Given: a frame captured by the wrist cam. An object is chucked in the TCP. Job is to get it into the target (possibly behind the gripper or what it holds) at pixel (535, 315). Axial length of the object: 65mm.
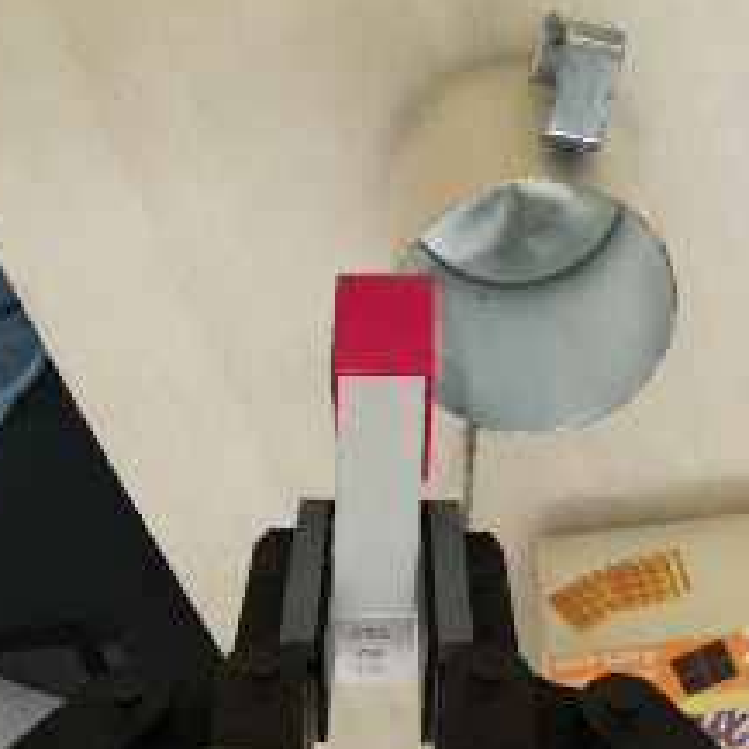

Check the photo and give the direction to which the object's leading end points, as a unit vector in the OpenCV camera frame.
[0.08, -0.81, 0.58]

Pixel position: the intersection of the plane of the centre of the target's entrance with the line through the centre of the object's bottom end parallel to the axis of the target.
(390, 287)

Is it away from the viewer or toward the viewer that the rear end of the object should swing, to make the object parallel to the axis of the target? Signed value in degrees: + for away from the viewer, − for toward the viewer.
-24.5

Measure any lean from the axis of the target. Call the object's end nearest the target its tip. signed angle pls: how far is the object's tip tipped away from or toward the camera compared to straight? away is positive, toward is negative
-24.5°

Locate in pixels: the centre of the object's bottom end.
(386, 335)

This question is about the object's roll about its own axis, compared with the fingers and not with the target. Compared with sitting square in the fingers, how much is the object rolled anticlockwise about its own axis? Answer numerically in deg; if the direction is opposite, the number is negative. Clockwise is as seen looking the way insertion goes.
0.9

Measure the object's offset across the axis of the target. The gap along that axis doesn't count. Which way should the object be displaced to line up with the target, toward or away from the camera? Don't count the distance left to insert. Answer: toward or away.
away

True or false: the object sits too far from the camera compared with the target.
False
